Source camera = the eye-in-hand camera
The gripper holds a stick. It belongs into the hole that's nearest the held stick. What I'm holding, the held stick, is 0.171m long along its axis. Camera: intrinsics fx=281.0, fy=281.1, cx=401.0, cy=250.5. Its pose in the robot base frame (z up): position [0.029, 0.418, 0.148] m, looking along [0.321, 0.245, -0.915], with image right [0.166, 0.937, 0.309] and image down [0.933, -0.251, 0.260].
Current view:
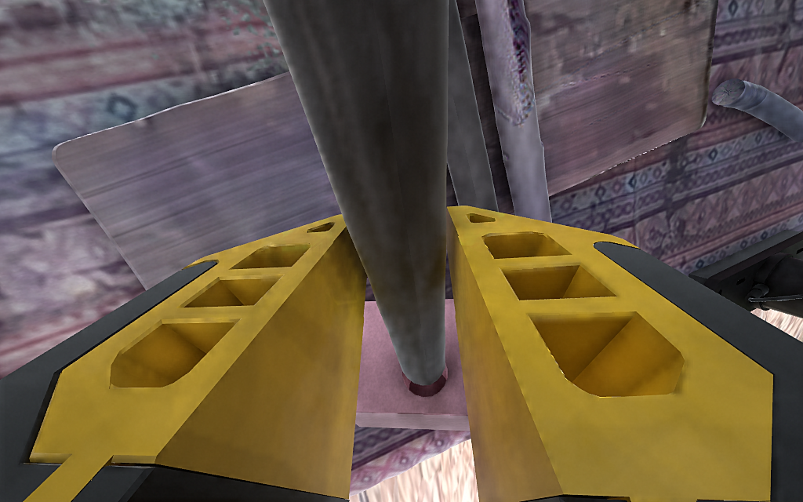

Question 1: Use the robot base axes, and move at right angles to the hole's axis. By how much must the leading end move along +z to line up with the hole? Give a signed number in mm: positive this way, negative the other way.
1
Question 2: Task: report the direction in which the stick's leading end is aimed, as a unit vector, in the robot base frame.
[0.85, 0.14, -0.51]
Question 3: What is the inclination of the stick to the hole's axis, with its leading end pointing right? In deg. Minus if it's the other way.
-1
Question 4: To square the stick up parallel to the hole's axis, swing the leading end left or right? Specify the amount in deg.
1° right
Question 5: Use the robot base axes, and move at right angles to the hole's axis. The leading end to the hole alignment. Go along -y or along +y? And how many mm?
1 mm -y
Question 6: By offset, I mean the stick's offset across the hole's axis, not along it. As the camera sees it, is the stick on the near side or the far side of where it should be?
the far side
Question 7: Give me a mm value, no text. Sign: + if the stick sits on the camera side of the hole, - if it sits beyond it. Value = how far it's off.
-2
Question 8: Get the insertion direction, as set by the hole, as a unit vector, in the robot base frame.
[0.88, 0.15, -0.45]
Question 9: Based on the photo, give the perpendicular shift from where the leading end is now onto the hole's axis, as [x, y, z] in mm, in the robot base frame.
[0.8, -0.7, 1.4]
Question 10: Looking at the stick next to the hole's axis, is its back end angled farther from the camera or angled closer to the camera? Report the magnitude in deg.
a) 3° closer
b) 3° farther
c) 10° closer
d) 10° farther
a
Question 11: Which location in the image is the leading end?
(422, 361)
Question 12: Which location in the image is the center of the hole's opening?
(424, 372)
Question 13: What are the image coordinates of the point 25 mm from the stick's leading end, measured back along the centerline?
(419, 342)
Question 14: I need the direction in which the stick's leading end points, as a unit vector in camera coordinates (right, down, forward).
[0.12, 0.63, 0.77]
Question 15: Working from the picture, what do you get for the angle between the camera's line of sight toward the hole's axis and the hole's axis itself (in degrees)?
19
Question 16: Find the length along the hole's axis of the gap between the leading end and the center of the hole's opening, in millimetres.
9
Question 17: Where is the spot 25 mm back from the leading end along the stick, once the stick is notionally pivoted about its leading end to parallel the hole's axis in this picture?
(417, 340)
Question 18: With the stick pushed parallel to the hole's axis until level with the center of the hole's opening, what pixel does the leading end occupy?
(424, 368)
